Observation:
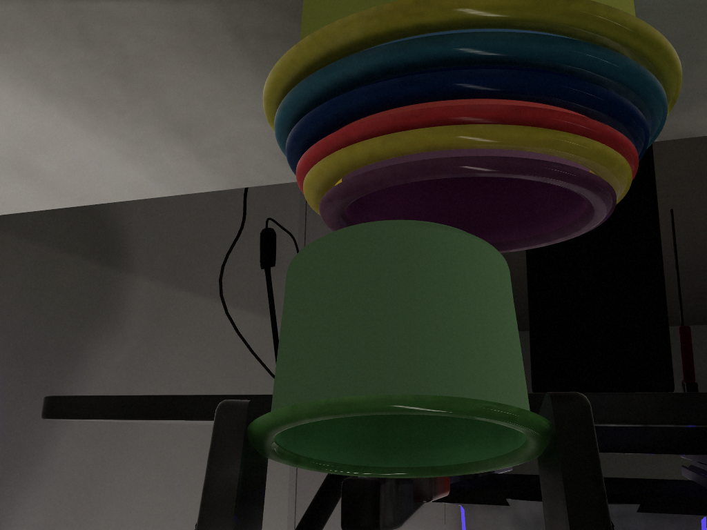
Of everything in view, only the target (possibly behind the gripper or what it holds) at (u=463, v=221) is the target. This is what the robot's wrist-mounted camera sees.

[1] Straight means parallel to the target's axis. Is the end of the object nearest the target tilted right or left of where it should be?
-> left
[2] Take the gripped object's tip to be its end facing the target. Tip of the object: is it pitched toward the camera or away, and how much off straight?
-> Away, 13.6°
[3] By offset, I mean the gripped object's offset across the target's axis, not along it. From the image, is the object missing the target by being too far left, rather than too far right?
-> Yes
